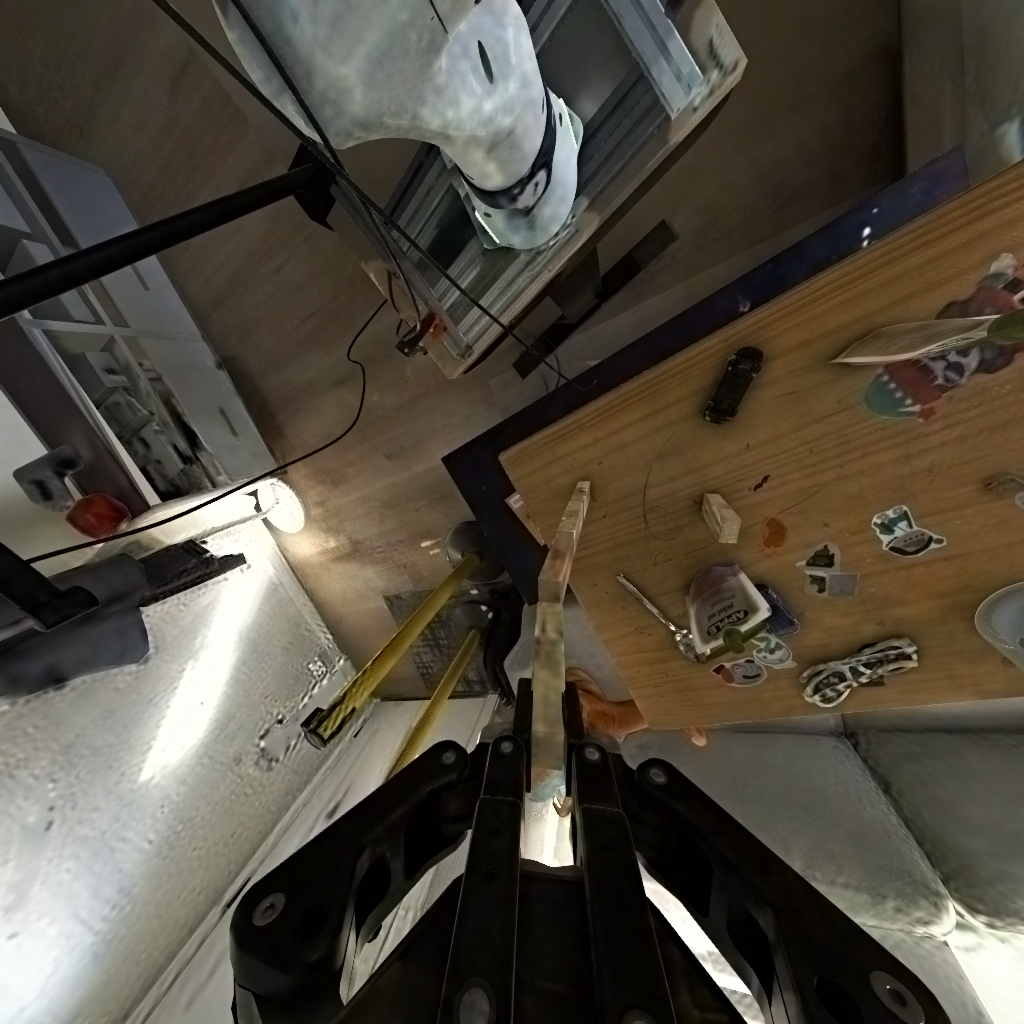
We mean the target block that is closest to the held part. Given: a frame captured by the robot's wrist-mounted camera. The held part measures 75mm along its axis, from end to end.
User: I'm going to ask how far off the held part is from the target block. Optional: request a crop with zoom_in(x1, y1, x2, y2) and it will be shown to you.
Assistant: zoom_in(390, 500, 640, 750)
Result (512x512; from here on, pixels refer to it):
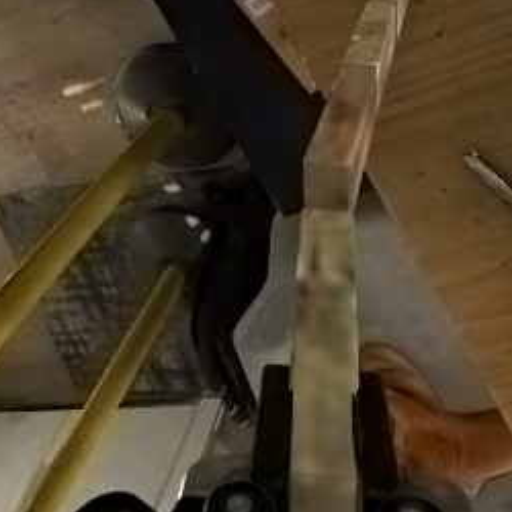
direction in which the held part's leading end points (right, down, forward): [0.11, -0.41, 0.91]

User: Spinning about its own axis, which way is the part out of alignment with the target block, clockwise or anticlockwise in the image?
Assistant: It's out clockwise.
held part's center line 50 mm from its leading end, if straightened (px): x=283, y=383
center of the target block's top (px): x=326, y=196

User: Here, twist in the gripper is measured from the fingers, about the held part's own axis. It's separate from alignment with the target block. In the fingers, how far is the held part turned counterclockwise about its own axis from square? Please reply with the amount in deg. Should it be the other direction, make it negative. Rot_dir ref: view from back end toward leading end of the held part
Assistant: -1
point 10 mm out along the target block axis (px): x=320, y=215

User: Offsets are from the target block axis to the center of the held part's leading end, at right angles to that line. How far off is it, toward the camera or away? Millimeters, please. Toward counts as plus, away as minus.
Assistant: -1.6 mm

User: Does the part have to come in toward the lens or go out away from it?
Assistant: in
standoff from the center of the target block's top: 19.1 mm
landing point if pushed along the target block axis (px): x=336, y=204

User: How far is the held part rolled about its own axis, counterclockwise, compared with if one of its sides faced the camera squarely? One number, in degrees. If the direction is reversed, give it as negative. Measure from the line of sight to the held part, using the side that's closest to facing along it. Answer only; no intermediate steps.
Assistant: -2
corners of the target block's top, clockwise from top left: x=302, y=160, x=349, y=166, x=349, y=231, x=303, y=224
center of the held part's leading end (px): x=324, y=242
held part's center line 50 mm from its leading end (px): x=323, y=396
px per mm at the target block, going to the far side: 2.5
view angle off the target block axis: 37°
